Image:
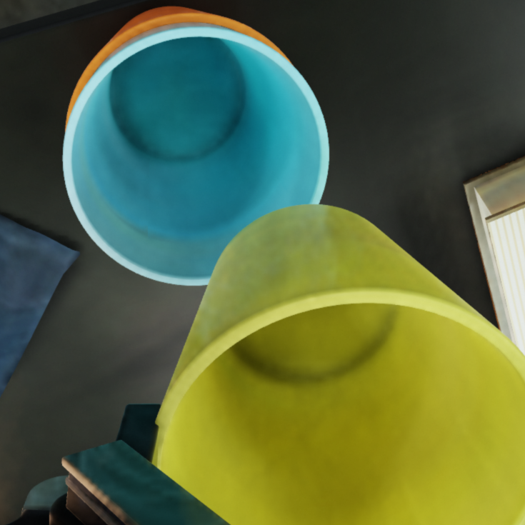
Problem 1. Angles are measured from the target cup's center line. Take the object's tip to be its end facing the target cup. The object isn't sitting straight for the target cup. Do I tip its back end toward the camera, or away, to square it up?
Away

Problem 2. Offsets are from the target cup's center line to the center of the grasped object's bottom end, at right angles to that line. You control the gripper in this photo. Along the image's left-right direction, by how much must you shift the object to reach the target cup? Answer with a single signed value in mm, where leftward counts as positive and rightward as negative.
+16.2 mm

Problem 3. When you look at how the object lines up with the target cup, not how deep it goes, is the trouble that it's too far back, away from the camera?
Yes

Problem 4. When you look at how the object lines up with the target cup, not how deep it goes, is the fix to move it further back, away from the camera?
No

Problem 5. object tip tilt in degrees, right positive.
5
